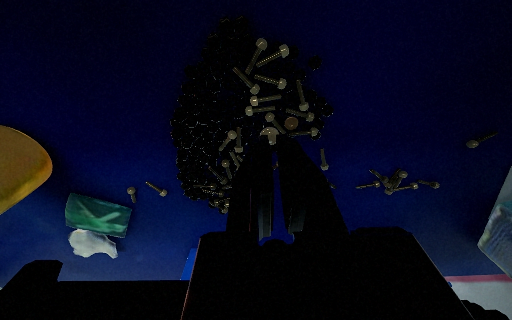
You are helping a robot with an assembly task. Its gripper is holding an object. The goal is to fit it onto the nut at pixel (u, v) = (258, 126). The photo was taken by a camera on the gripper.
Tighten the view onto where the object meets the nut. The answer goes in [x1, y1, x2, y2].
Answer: [210, 90, 310, 190]
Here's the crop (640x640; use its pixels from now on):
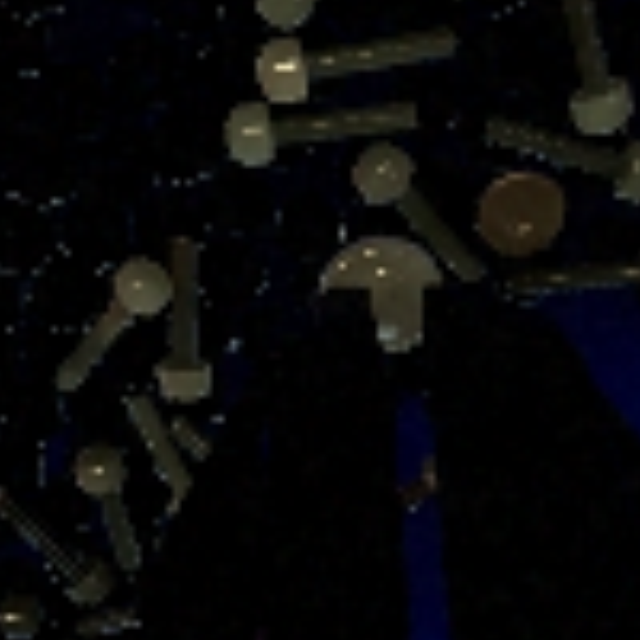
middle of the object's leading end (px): [379, 292]
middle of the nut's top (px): [310, 231]
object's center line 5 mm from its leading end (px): [383, 318]
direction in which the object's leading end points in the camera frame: [-0.02, -0.59, 0.81]
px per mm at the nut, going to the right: 8.8
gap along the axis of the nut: 25.7 mm
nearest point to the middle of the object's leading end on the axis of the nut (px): [318, 340]
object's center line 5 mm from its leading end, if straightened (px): [384, 317]
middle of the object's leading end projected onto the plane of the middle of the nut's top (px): [361, 188]
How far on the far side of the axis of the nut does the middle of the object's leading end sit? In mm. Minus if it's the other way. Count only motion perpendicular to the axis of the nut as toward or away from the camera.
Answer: -4.3
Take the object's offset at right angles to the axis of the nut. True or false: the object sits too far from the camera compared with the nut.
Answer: False
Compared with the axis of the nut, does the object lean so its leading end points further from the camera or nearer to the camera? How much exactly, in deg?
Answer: Unclear from this view: probably between 9.0 degrees nearer and 23.0 degrees further. I'd look again from closer, or from another side.
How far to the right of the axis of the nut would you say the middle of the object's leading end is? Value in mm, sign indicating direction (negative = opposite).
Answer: 6.3
